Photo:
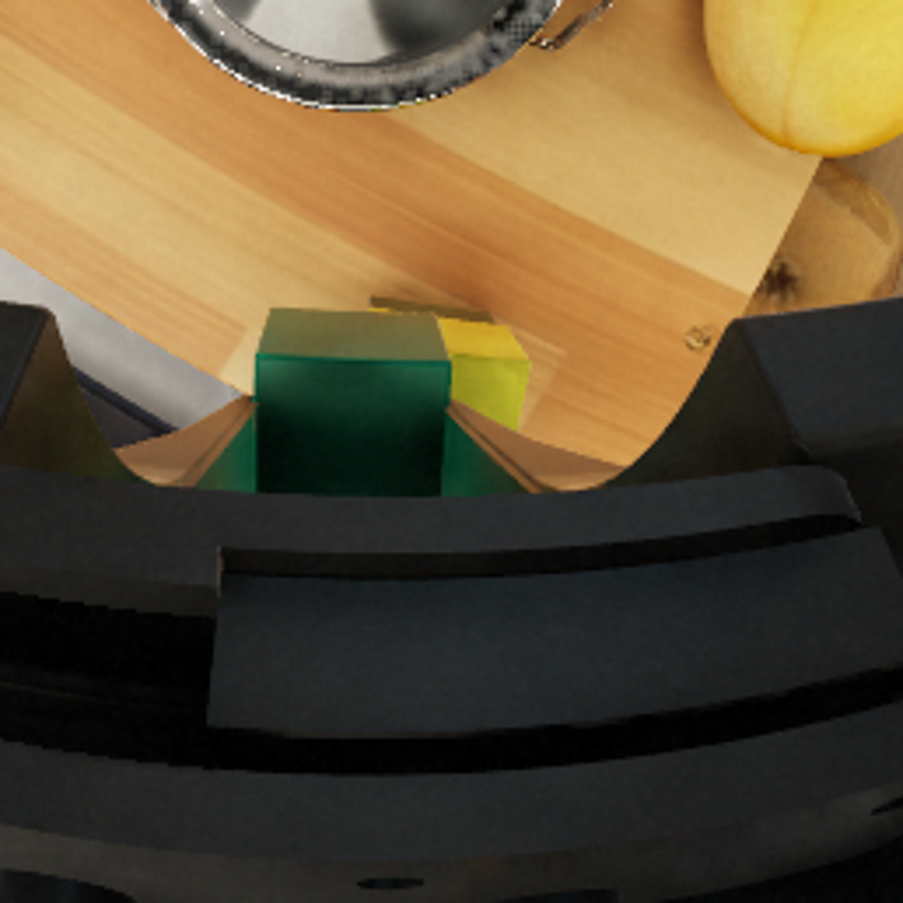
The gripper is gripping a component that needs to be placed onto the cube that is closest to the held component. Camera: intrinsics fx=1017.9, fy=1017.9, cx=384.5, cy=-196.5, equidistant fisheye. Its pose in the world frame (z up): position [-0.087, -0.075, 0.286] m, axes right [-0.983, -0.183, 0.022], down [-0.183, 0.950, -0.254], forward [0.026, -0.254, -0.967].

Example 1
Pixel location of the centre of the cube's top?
(437,426)
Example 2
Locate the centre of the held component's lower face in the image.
(349,386)
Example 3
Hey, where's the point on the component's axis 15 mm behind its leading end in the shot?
(349,415)
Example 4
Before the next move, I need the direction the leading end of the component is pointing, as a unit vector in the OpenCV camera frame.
[-0.03, 0.23, 0.97]
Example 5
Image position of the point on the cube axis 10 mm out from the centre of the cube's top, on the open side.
(441,445)
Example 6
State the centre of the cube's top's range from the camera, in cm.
19.4 cm
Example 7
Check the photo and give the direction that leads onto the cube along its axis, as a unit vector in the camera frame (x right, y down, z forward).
[-0.02, 0.25, 0.97]
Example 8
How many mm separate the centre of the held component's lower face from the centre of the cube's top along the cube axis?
4.0 mm
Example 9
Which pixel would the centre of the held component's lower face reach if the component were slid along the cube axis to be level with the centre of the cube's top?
(350,379)
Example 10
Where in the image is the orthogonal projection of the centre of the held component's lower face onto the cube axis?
(438,433)
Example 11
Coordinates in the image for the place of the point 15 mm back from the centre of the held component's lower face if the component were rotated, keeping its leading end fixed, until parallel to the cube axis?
(348,413)
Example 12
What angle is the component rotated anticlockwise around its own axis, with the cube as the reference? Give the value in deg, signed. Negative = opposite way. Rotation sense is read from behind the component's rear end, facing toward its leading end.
7
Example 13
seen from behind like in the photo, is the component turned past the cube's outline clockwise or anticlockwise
anticlockwise
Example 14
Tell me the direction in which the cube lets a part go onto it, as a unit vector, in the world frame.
[0.00, 0.00, -1.00]
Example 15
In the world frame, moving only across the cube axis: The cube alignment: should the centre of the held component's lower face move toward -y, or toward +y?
+y
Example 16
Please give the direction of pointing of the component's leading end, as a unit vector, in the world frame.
[0.01, -0.02, -1.00]
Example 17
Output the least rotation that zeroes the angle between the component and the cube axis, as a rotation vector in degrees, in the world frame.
[1, 1, 0]
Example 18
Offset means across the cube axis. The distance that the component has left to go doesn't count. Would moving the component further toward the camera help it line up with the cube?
No
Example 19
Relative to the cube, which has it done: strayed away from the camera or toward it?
toward
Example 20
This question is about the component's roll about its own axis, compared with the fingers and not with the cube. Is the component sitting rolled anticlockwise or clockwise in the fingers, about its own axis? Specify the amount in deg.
clockwise, 1 degree
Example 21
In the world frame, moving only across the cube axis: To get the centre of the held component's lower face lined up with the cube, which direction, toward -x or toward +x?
-x
